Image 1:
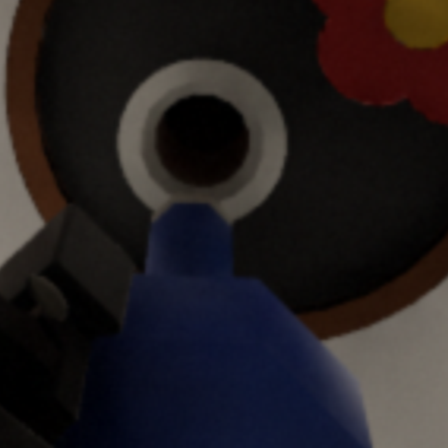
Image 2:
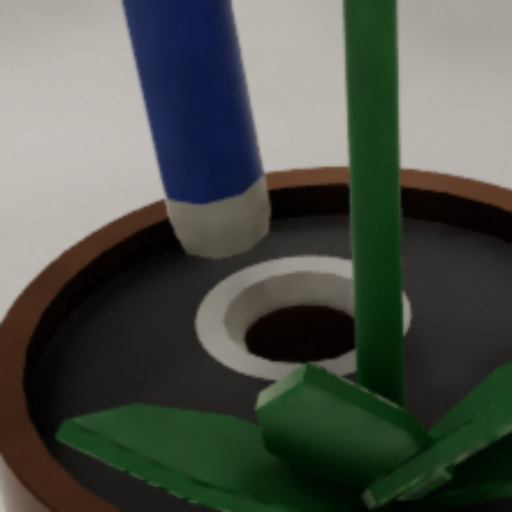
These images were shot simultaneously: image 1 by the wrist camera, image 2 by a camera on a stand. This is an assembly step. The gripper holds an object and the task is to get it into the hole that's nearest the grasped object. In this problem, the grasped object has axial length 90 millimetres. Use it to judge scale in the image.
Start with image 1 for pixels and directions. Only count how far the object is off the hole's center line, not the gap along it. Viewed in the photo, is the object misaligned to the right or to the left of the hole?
Left
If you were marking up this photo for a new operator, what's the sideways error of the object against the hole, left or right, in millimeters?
Left, 1.0 mm
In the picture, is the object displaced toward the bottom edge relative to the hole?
Yes
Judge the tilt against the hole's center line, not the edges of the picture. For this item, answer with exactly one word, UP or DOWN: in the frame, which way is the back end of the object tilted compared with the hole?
DOWN
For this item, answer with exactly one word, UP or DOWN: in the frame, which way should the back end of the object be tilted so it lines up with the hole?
UP
